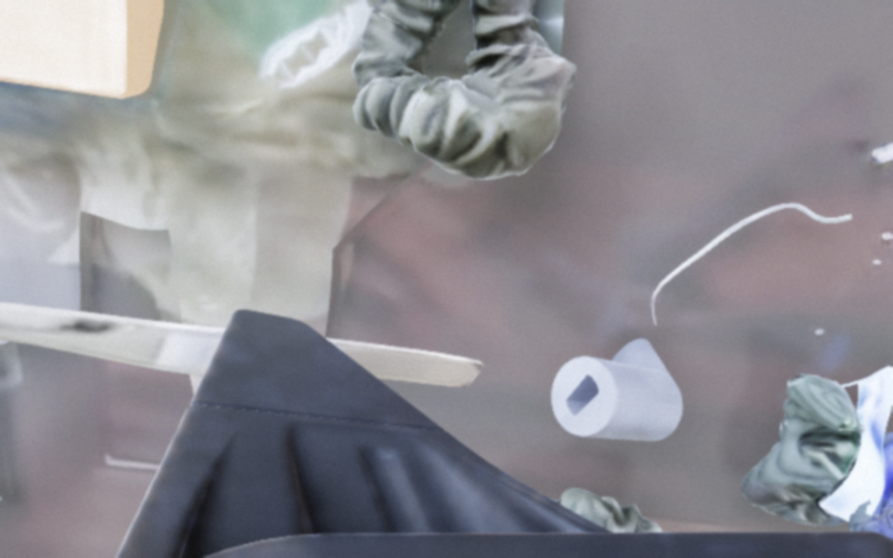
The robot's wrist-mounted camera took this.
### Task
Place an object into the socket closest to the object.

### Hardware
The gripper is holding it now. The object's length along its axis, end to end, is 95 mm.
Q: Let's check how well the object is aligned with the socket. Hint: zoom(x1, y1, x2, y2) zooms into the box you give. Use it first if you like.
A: zoom(310, 190, 660, 540)
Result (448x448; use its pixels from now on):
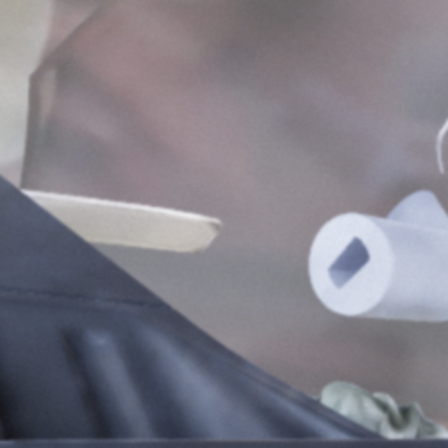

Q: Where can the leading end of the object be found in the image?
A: [215, 235]

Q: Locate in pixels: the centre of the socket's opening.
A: [348, 263]

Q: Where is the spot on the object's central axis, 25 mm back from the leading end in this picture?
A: [83, 221]

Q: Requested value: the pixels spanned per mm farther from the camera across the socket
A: 4.9

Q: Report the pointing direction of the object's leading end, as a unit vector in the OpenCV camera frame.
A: [0.74, 0.18, 0.65]

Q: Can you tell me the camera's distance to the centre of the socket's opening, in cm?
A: 14.1 cm

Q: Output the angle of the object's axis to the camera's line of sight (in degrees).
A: 46 deg

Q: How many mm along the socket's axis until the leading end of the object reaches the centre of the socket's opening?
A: 24.5 mm

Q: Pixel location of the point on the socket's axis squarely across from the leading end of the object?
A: [247, 250]

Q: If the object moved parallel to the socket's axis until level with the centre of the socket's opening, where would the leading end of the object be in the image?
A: [316, 250]

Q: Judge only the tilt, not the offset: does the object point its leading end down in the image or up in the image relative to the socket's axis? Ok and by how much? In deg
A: up, 1 deg

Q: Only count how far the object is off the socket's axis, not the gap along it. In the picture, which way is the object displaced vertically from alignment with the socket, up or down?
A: Up

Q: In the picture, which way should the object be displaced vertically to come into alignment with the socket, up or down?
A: Down

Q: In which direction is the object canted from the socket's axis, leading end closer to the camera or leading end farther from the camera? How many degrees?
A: 0 deg

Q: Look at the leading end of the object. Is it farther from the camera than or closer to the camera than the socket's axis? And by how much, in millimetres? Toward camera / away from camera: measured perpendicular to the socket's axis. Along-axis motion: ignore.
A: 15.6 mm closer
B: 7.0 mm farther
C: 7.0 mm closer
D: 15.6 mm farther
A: B

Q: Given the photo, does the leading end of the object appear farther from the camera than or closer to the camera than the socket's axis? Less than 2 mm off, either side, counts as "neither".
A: farther

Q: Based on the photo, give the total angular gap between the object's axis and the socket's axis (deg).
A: 1 deg
